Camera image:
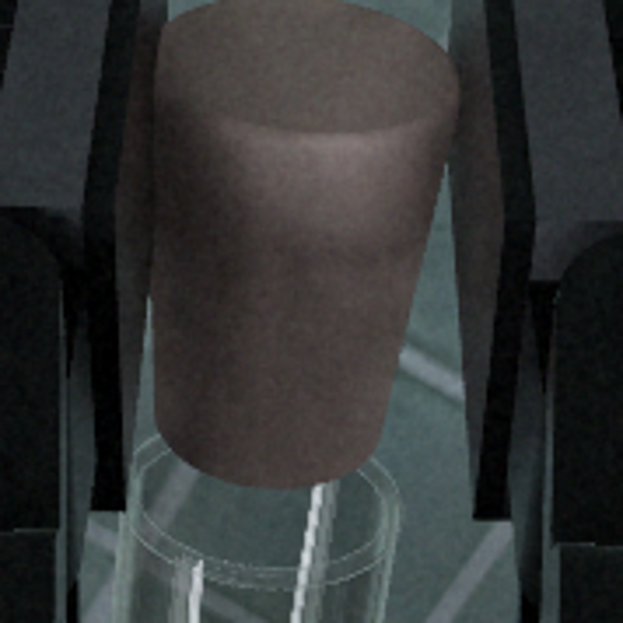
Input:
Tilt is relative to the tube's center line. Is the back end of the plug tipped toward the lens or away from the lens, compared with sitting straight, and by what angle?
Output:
Toward the lens, 2.8°
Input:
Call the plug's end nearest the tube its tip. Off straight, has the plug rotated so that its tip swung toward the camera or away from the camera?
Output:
Away from the camera
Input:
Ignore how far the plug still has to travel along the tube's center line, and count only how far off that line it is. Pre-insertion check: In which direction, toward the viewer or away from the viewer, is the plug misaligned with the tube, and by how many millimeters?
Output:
Away from the viewer, 2 mm
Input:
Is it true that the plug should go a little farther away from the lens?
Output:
No
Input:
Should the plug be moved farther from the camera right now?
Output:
No
